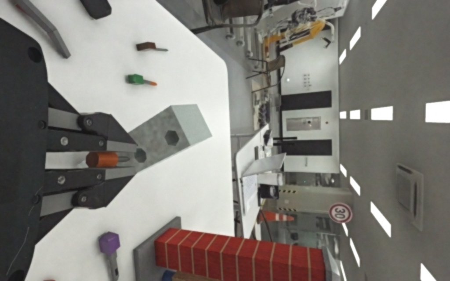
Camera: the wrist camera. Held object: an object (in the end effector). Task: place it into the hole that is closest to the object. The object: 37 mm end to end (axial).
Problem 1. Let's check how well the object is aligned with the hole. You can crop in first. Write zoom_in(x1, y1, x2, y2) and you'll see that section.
zoom_in(60, 110, 160, 210)
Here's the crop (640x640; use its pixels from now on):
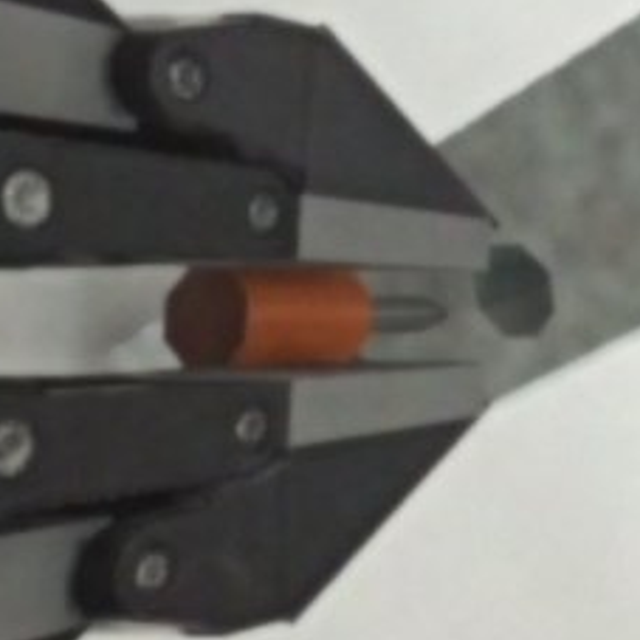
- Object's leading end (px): (443, 313)
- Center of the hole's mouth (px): (513, 291)
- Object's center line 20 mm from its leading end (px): (327, 315)
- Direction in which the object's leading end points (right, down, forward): [0.27, 0.07, 0.96]
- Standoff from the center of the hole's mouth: 4 mm

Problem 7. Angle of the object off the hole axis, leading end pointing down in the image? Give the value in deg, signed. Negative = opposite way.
13

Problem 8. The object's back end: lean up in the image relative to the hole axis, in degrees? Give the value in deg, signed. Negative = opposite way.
13

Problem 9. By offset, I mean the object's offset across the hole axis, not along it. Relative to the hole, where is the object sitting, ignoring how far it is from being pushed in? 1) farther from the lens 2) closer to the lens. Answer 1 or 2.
1

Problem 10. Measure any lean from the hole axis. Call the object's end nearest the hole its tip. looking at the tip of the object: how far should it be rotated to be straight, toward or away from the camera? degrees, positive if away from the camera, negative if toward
-8°

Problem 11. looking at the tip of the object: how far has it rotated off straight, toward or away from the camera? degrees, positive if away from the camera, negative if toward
+8°
